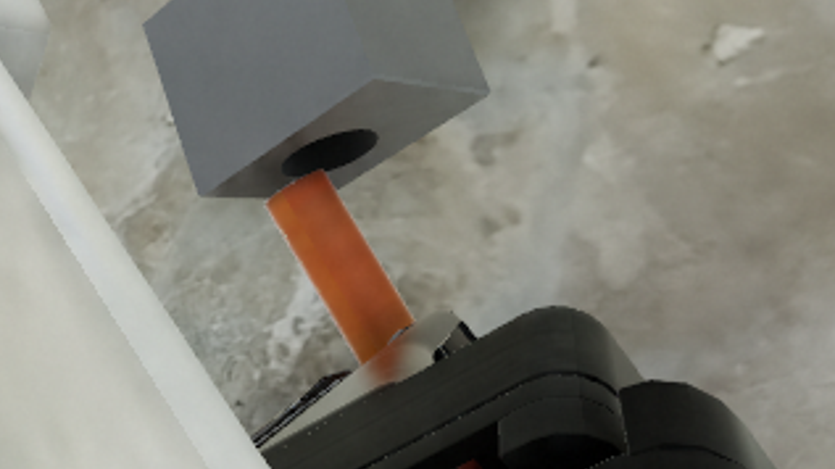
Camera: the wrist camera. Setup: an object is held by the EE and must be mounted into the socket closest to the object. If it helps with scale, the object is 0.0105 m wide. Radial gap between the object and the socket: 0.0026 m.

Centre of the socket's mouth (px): (329, 153)
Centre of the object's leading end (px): (291, 183)
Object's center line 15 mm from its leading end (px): (343, 269)
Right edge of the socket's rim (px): (378, 136)
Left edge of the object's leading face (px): (262, 201)
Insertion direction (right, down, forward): [-0.31, -0.89, 0.33]
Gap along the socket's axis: 0.0025 m
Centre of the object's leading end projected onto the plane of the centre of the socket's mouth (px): (286, 169)
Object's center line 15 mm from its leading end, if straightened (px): (324, 275)

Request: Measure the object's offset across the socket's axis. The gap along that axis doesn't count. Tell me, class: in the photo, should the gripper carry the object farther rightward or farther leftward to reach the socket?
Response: It should carry it farther rightward.

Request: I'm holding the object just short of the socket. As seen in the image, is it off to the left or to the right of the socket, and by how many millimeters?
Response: To the left, 6.9 mm

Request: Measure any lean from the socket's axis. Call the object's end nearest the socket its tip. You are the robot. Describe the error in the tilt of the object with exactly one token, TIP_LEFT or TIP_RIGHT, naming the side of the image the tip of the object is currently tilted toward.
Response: TIP_LEFT

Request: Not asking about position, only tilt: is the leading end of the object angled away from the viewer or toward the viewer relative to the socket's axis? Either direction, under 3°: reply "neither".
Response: Toward

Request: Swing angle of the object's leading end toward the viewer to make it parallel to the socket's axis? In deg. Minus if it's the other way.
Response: -14
